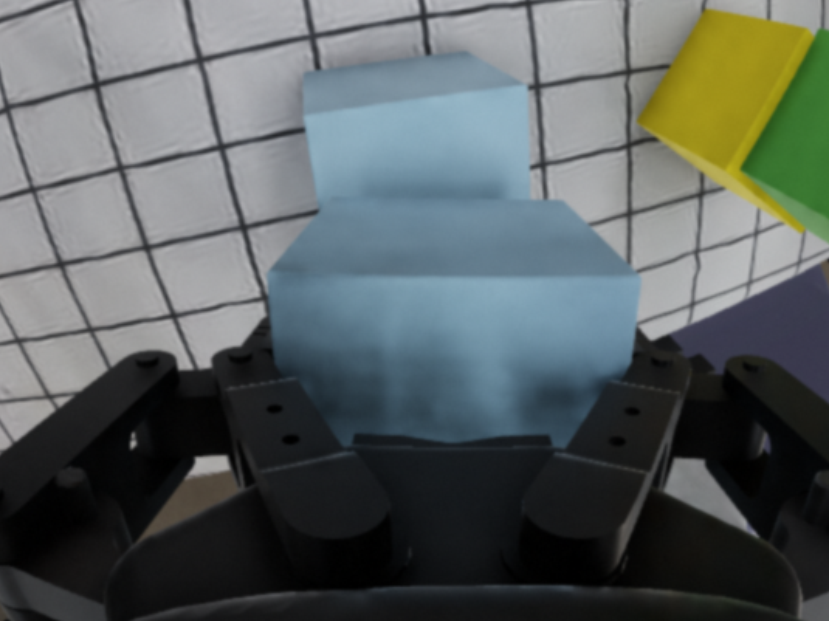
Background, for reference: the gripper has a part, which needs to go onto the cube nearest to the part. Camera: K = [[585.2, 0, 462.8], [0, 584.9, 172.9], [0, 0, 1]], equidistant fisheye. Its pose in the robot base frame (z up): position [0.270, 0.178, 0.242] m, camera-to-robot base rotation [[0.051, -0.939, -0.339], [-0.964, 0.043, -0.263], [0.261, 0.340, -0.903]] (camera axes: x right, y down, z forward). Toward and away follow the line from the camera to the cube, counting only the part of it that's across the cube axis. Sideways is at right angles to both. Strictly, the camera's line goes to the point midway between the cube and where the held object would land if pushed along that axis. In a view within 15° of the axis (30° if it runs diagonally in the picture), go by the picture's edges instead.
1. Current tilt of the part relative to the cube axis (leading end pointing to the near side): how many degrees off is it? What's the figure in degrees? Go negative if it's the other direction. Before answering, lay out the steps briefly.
Leading end at (446, 309)
50 mm back along its center line: (449, 391)
If it were straight, that would be at (495, 419)
The difference has a component of 38.3 px to the near side
At about 2.93 px/mm, that's 38.3 / 2.93 = 13.1 mm
Its back end leans asin(13.1 / 50) = 15° that way, so its leading end points to the far side
So: -15

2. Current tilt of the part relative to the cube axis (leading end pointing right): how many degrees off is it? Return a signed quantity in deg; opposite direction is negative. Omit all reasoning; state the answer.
7

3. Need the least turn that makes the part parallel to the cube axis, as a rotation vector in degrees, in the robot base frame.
[13, -11, 0]

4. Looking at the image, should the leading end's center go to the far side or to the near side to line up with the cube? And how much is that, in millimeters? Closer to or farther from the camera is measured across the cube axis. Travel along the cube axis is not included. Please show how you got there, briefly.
Leading end at (446, 309), cube at (429, 204)
Gap along the axis ≈ 23.3 mm
Pushed straight on, it lands at (429, 272)
Its miss has a component of 61.6 px to the far side
Scale that way ≈ 2.63 px/mm
Offset = 61.6 / 2.63 = 23.4 mm
So: near side, 23.4 mm

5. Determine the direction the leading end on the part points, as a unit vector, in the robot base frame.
[-0.19, -0.22, -0.96]

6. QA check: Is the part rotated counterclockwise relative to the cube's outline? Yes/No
No

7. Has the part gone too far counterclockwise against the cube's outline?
No
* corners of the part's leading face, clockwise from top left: (330, 195), (564, 199), (548, 404), (339, 402)
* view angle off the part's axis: 23°
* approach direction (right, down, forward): [-0.26, -0.34, 0.90]
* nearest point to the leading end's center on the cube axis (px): (446, 236)
